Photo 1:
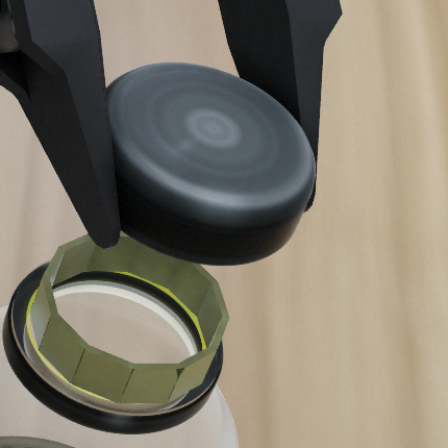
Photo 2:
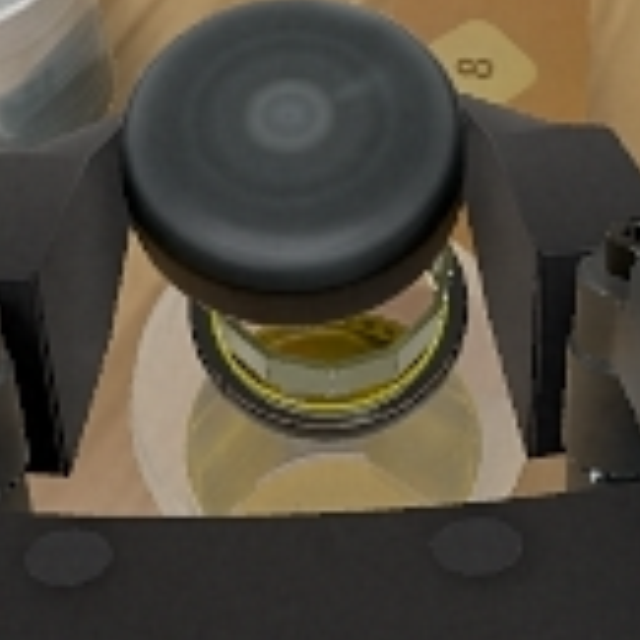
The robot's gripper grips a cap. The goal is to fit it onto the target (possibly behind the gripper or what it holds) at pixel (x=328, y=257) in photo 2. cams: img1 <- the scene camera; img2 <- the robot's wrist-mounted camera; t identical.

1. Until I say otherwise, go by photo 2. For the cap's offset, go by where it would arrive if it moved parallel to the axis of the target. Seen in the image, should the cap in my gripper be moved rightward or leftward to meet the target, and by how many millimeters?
Rightward, 3.9 mm

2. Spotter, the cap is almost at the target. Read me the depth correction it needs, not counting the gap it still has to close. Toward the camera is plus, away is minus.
-2.4 mm
